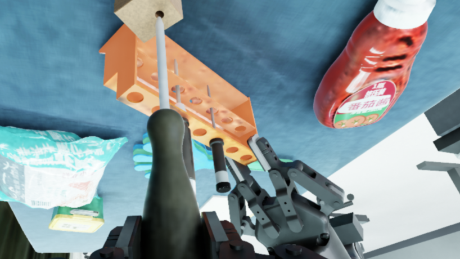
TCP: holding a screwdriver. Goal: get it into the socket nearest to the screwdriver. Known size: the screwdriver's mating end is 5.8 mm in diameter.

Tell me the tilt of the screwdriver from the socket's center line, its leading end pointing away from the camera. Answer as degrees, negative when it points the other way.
-5
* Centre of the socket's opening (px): (159, 14)
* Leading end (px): (159, 18)
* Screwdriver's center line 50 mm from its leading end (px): (162, 75)
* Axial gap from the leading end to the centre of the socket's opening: 4.0 mm
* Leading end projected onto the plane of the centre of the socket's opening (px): (158, 14)
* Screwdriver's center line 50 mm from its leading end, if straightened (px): (162, 70)
